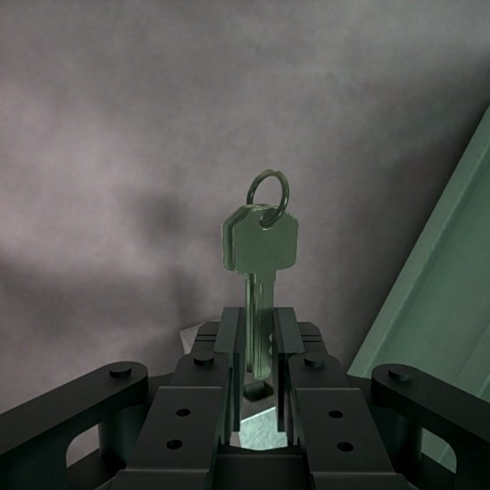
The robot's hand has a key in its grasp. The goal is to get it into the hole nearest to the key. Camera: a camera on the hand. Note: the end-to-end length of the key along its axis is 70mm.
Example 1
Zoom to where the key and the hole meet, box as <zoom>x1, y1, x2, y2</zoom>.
<zoom>200, 320, 330, 450</zoom>
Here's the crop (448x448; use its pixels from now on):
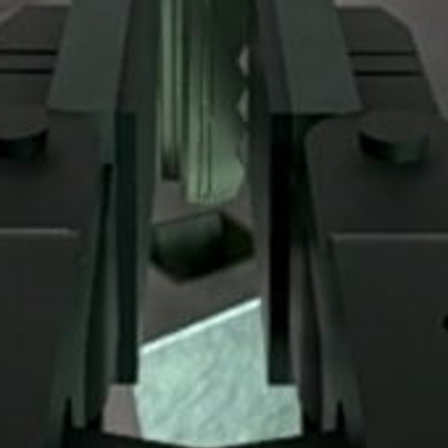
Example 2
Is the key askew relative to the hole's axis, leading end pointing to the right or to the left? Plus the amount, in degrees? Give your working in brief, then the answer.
Leading end at (197, 190)
20 mm back along its center line: (200, 15)
If it were straight, that would be at (168, 15)
The difference has a component of 31.6 px to the right
At about 10.67 px/mm, that's 31.6 / 10.67 = 3.0 mm
Its tail end leans asin(3.0 / 20) = 9° that way, so its leading end points to the left
Final answer: left, 9°
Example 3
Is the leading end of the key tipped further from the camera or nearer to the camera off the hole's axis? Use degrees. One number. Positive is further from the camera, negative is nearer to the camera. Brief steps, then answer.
If it were straight, the key would be seen about 54° from end-on
It's seen about 53° from end-on
Its tail end leans 54 - 53 = 1° nearer to the camera, so its leading end points further from the camera
Final answer: 1
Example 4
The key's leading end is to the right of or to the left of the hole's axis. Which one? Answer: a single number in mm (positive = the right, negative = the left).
1.0
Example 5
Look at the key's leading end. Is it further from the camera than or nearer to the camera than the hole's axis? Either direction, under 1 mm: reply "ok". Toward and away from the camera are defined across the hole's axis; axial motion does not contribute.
further
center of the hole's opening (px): (196, 244)
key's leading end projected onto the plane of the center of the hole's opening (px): (203, 228)
